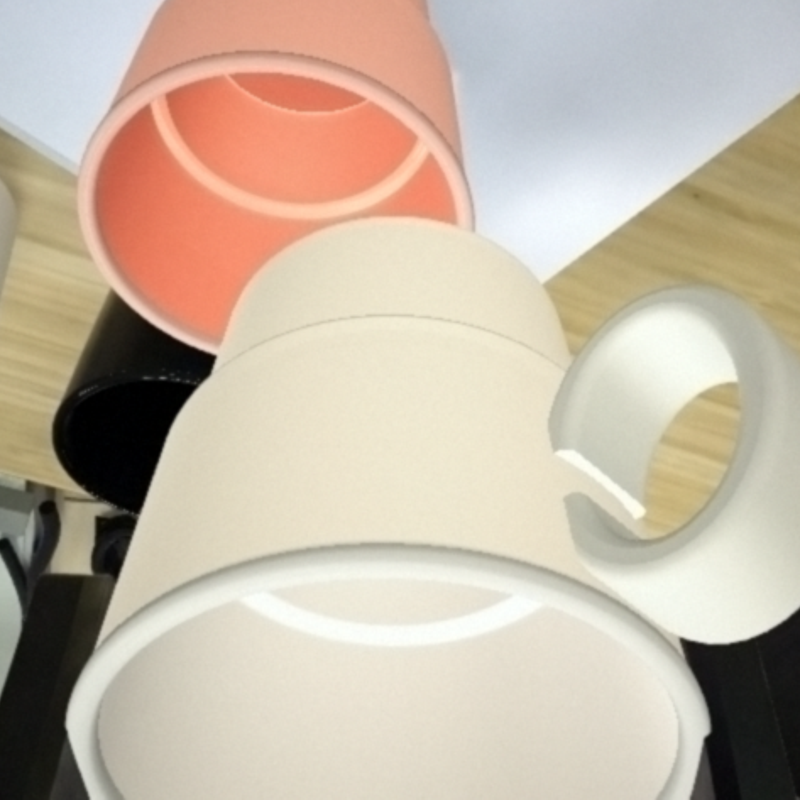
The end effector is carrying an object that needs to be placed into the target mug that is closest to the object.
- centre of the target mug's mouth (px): (276, 232)
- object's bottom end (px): (395, 353)
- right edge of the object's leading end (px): (558, 368)
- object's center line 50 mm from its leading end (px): (390, 640)
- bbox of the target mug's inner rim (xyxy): [92, 75, 457, 359]
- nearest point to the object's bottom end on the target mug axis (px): (258, 357)
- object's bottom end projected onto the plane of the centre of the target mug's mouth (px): (399, 227)
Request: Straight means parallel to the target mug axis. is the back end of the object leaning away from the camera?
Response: no
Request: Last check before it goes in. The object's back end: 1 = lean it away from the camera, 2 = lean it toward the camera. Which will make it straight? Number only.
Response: 1
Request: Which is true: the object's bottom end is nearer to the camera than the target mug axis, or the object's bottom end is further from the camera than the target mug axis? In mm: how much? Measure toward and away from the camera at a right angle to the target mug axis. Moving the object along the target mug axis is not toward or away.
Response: nearer, 3 mm
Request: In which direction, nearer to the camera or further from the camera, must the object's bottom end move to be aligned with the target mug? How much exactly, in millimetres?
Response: further, 3 mm
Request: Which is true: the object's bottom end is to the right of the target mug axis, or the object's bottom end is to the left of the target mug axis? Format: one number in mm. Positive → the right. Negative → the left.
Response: 19
